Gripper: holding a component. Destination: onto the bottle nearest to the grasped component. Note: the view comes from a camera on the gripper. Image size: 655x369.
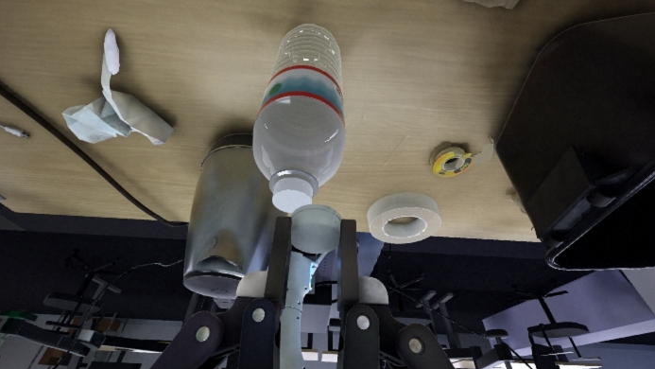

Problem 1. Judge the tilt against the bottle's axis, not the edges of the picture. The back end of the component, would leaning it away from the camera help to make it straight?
Yes
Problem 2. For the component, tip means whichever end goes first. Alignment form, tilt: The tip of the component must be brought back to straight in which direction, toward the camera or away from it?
The tip must be brought back 7.9° toward the camera.
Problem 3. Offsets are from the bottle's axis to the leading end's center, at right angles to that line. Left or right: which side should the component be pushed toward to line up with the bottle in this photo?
left
